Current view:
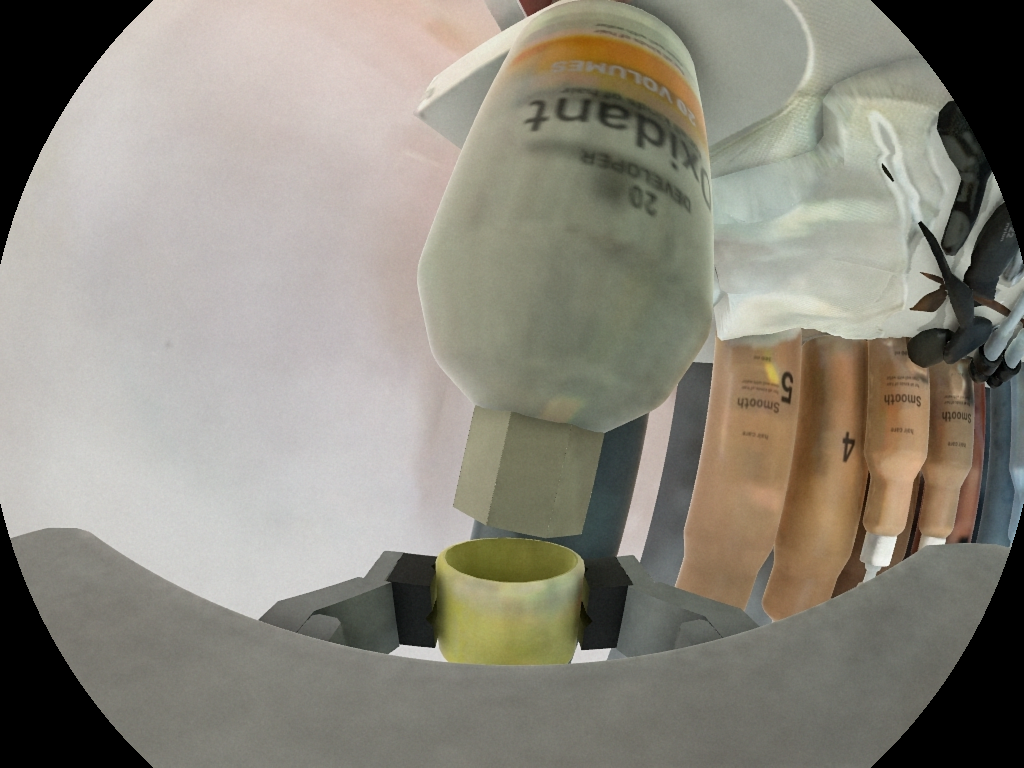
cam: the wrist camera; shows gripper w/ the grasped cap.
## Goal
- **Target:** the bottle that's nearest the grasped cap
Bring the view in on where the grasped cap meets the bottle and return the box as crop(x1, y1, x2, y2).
crop(390, 470, 640, 720)
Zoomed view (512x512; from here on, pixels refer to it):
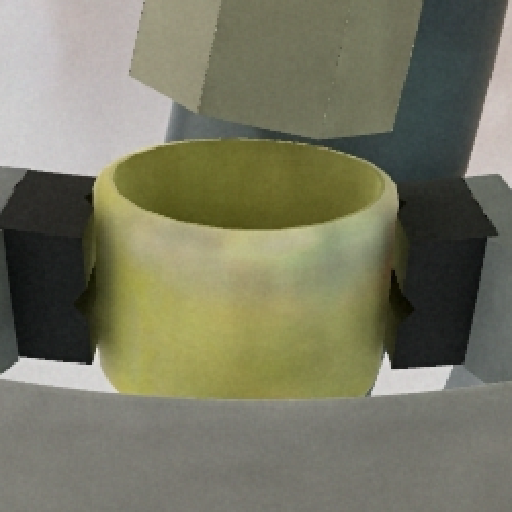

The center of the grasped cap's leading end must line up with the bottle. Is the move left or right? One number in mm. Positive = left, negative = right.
0.4

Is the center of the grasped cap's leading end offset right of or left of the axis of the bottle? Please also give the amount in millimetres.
0.4 mm right

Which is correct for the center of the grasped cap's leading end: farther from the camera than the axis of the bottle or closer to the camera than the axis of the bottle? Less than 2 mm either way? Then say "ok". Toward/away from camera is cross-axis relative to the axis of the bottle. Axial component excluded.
Farther

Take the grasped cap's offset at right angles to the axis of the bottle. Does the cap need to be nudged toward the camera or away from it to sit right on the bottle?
Toward it

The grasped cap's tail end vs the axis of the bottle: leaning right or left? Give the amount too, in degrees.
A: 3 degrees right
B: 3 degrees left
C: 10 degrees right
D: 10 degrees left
C
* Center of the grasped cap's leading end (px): (246, 177)
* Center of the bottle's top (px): (262, 94)
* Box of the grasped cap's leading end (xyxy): [93, 135, 398, 238]
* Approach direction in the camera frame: [0.21, -0.97, 0.12]
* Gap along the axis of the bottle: 10.9 mm
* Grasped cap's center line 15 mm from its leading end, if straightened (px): (219, 289)
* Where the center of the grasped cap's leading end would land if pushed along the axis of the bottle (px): (267, 87)
